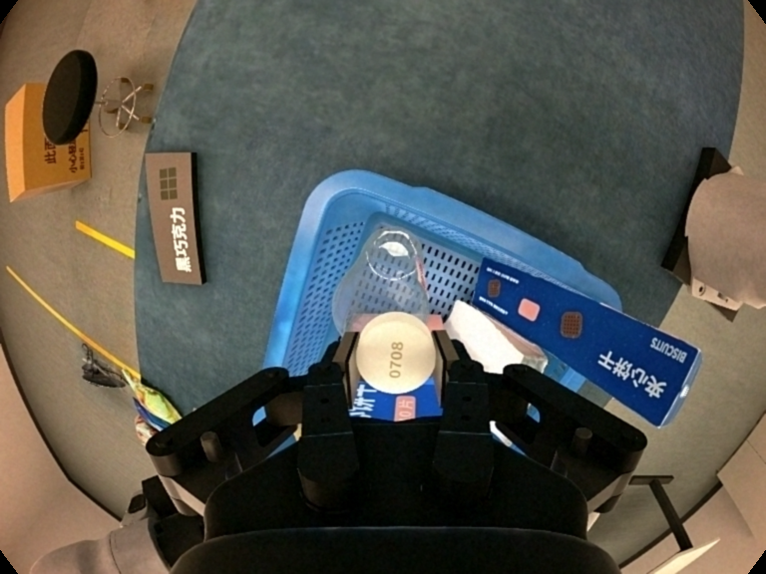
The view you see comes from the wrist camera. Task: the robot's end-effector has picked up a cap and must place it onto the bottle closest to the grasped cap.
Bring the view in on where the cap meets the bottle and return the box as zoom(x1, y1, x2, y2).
zoom(260, 270, 420, 430)
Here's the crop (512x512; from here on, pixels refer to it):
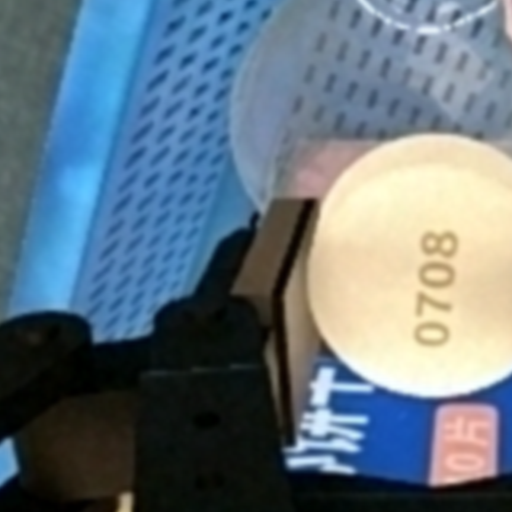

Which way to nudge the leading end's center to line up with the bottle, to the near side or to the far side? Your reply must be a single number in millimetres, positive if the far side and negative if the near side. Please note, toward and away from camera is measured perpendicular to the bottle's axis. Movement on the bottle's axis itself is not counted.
2

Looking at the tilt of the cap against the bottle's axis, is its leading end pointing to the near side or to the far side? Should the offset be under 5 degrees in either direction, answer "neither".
Far side

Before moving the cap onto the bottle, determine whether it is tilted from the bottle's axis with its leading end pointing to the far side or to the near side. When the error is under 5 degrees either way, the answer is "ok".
Far side

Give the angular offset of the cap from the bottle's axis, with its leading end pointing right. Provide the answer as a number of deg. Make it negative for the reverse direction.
-3

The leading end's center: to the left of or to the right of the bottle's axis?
Right

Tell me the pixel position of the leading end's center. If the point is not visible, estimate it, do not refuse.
(434, 242)

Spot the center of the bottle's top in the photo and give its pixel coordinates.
(361, 222)

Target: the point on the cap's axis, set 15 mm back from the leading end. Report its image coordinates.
(435, 285)

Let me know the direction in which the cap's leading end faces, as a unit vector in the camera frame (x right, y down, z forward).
[0.03, -0.23, 0.97]

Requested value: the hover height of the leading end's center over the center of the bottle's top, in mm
5 mm

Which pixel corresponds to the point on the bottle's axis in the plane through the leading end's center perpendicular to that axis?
(357, 239)

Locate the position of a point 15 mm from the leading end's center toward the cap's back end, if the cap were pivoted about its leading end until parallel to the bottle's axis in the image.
(428, 297)

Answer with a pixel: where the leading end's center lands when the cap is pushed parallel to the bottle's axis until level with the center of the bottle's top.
(436, 225)

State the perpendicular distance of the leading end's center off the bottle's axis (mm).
12 mm
